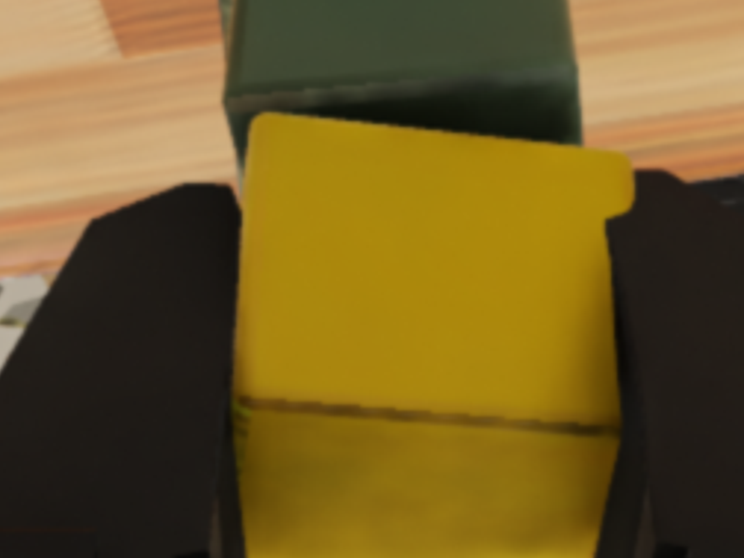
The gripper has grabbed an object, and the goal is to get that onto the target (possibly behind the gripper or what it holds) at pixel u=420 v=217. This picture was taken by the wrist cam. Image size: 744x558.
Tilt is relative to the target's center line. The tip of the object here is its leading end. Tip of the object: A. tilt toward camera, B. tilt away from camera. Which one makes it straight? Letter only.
B
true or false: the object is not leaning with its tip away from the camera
true
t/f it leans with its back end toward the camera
false
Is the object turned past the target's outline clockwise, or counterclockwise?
clockwise
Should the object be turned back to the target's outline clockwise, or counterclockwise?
counterclockwise
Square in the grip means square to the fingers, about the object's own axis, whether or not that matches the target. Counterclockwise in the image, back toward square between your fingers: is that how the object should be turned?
Yes
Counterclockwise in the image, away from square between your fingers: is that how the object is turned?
No
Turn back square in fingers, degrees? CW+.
-8°
